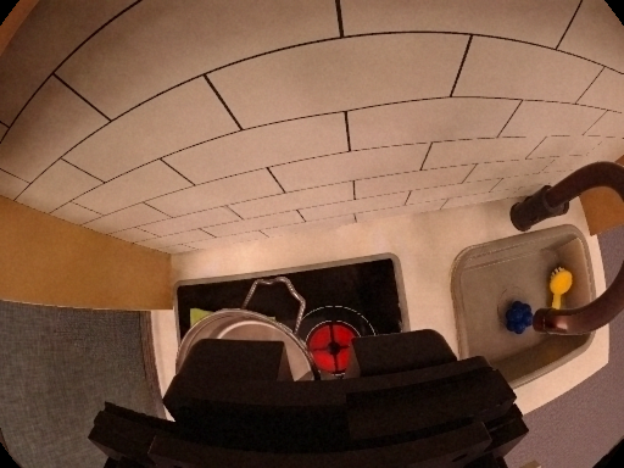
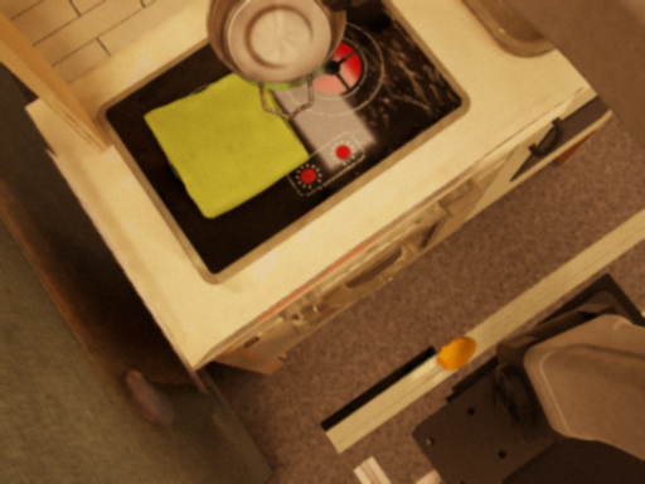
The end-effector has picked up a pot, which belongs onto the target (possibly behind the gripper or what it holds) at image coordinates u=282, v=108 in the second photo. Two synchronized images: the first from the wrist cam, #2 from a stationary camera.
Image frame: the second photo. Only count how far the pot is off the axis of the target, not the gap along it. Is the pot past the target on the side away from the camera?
Yes
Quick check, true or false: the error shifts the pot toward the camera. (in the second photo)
False
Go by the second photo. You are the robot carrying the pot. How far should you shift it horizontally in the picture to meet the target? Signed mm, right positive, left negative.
-9.1 mm
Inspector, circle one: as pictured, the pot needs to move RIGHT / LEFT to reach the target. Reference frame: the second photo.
Left
